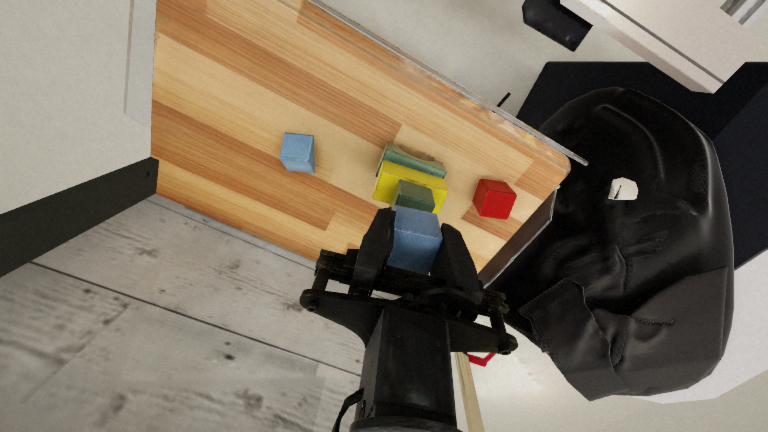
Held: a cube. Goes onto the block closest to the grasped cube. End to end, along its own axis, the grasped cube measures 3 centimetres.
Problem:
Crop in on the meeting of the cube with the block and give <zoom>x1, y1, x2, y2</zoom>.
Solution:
<zoom>360, 150, 490, 280</zoom>
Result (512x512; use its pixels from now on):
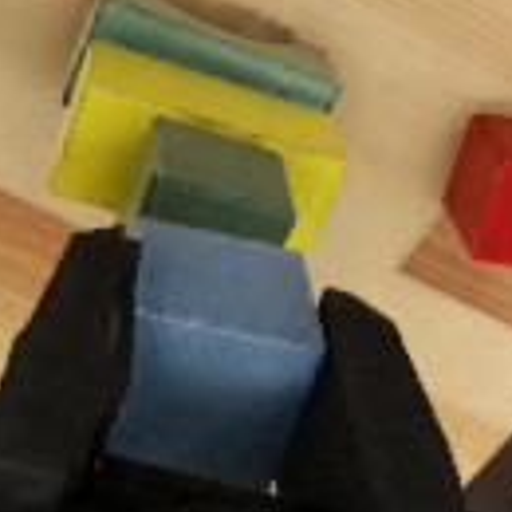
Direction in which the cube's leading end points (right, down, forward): [0.06, -0.48, 0.88]
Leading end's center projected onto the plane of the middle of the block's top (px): (195, 239)
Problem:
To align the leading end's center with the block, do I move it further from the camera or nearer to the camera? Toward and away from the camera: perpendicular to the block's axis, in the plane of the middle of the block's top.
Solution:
Further
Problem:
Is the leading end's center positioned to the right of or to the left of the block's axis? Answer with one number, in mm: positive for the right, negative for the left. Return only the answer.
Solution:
-1
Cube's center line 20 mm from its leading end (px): (202, 368)
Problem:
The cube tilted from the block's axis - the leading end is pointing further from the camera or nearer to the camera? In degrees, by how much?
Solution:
1° further
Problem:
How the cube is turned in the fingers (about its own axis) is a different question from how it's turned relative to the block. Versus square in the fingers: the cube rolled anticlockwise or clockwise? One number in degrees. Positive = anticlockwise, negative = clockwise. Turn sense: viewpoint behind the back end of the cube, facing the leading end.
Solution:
+2
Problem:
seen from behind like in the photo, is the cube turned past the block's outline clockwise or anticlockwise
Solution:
anticlockwise
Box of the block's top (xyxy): [105, 170, 301, 339]
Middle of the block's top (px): (200, 258)
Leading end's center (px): (199, 303)
